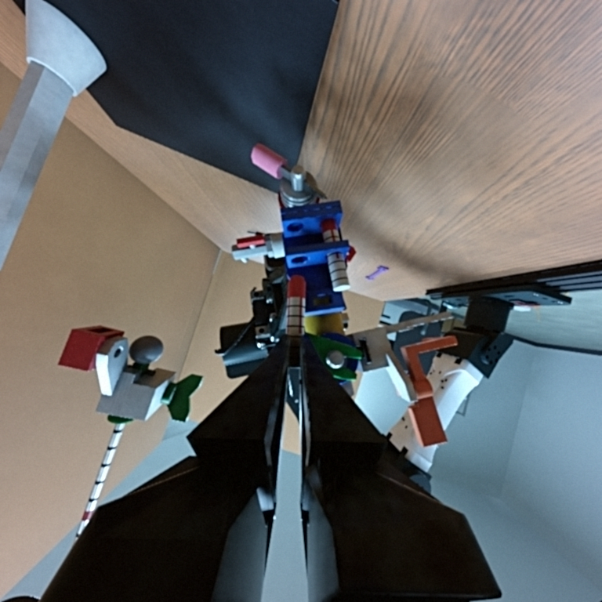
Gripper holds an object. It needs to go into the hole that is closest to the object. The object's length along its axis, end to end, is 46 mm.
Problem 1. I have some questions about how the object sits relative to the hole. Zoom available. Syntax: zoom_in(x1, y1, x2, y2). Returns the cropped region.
zoom_in(250, 230, 370, 350)
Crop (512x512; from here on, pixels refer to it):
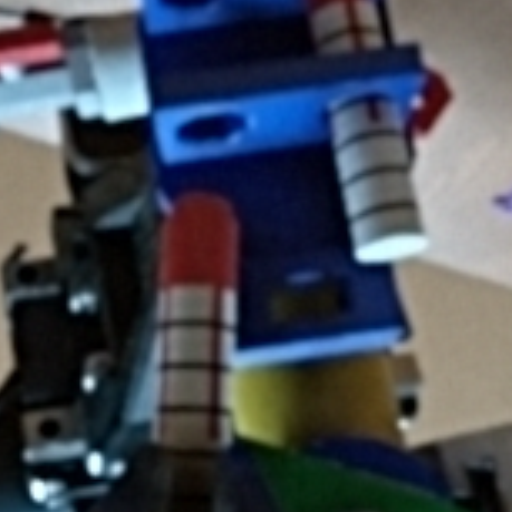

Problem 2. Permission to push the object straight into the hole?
No. Swing the object's tail end 10 degrees to the right, pivoting on its leading end. Shift the object 3.1 mm to the right and 6.3 mm away from the viewer. Then slide it straight in.

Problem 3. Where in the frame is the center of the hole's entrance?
(213, 129)

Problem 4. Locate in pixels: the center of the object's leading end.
(201, 201)

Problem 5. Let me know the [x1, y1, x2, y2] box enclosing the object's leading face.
[170, 191, 232, 211]

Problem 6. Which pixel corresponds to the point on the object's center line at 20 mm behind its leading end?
(195, 359)

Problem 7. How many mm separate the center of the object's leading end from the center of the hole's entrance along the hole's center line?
12.1 mm

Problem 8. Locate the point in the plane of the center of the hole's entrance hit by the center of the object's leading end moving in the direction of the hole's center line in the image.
(187, 113)
